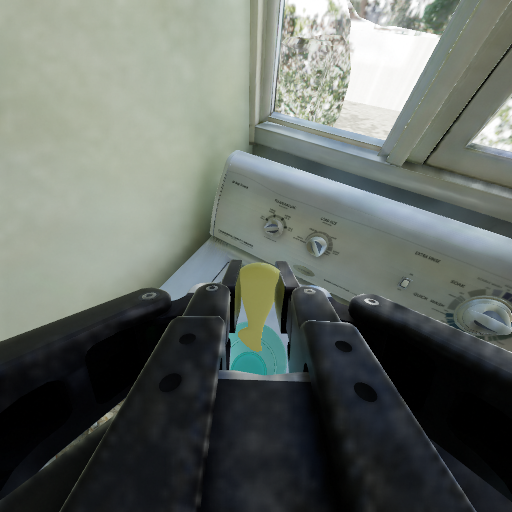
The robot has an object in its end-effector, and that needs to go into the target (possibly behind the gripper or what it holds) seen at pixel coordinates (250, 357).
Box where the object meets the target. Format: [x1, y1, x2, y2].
[170, 260, 330, 420]
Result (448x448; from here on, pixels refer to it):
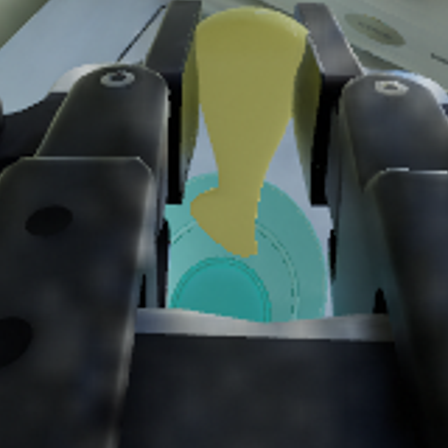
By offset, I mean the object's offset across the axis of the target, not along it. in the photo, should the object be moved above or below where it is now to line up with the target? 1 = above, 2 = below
2
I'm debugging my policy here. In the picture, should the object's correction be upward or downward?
Downward
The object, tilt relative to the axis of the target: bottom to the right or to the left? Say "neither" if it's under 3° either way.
neither
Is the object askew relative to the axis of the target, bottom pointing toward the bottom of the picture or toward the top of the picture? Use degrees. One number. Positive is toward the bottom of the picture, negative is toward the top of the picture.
0
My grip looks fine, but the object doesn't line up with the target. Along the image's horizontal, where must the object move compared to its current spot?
To the left of it.
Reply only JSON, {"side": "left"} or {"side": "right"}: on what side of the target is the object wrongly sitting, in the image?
{"side": "right"}
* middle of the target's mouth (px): [225, 273]
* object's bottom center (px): [242, 255]
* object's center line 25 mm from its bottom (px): [244, 241]
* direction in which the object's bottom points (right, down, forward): [-0.03, 0.61, 0.79]
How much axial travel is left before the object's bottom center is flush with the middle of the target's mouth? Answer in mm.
Hard to tell from nearly end-on: roughly 0 to 9 mm. A look from the side would help.
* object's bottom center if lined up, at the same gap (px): [226, 270]
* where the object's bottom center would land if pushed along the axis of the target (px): [242, 258]
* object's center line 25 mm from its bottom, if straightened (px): [246, 241]
